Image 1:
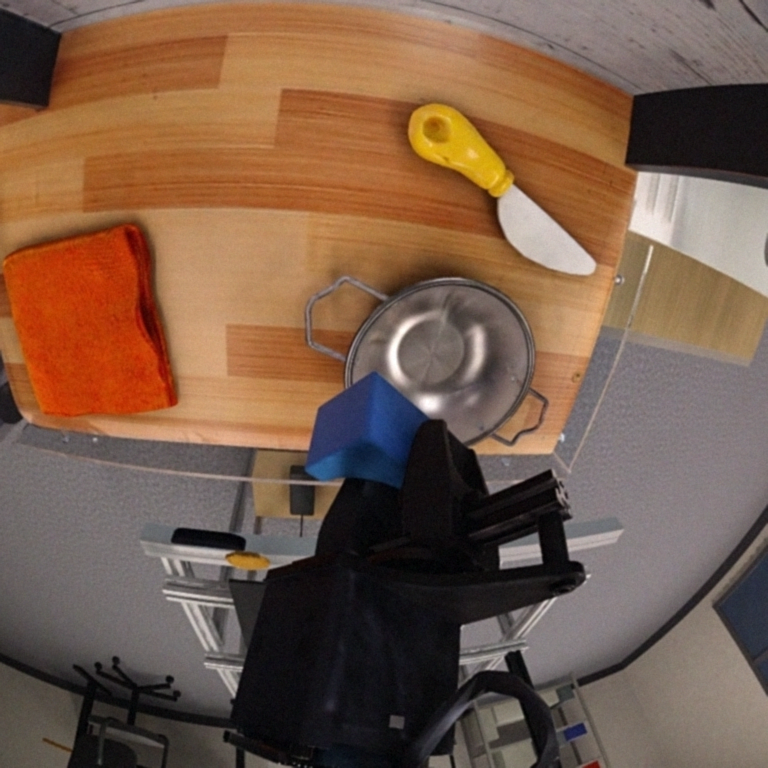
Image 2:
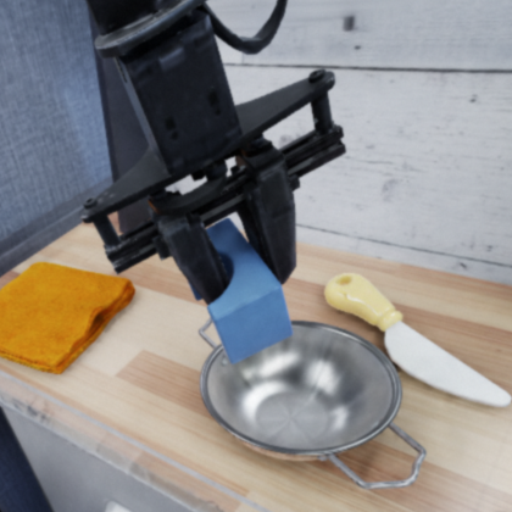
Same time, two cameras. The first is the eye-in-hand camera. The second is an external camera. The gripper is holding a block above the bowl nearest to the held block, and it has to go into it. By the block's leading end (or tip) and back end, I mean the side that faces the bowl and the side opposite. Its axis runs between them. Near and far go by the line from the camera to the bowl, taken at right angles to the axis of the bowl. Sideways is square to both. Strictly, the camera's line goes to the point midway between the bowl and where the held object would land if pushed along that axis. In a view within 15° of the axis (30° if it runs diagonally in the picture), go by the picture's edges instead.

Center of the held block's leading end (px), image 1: x=397, y=431
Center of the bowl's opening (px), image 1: x=446, y=377
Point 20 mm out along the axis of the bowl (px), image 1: x=458, y=398
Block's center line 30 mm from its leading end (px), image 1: x=395, y=496
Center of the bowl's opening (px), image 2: x=296, y=379
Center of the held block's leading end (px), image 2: x=238, y=312
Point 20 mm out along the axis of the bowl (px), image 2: x=299, y=348
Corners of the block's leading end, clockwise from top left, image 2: x=191, y=292, x=245, y=264, x=295, y=335, x=230, y=367
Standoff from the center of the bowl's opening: 37 mm
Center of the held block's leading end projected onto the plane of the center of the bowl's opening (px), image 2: x=238, y=369
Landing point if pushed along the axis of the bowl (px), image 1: x=385, y=387
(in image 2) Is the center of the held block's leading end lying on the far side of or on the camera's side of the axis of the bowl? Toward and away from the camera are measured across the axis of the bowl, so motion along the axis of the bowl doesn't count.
Far side
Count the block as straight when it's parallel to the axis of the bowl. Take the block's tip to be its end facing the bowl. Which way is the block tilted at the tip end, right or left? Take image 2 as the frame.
Right
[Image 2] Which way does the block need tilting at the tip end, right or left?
Left
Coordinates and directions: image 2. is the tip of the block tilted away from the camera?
yes
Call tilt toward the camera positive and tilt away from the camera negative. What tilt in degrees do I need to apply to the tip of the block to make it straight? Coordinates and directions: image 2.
+10°
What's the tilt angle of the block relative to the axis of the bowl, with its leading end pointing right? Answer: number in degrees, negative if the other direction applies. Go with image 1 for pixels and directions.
+15
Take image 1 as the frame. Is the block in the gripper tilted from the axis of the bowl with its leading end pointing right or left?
Right
